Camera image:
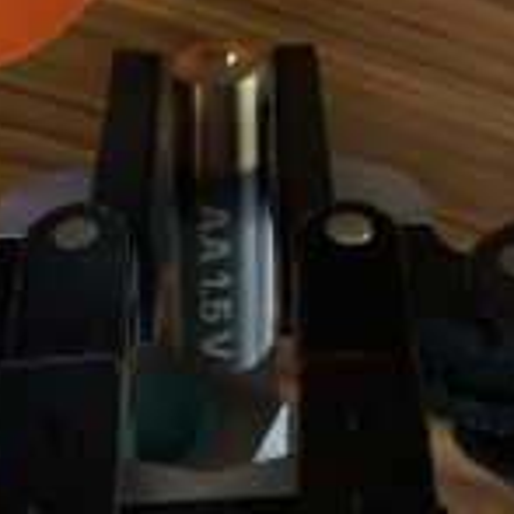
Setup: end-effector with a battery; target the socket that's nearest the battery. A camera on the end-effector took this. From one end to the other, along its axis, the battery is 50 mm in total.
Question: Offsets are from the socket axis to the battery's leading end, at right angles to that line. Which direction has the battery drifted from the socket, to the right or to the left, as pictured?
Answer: It has drifted to the right.
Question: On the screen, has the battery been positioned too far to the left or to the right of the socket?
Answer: It has been positioned too far to the right.
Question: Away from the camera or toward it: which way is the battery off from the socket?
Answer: away
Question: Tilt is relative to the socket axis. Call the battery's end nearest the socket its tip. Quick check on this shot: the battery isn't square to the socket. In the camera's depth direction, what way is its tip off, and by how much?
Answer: Toward the camera, 24°
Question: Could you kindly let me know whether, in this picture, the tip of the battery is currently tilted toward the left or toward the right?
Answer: The tip is tilted toward the left.
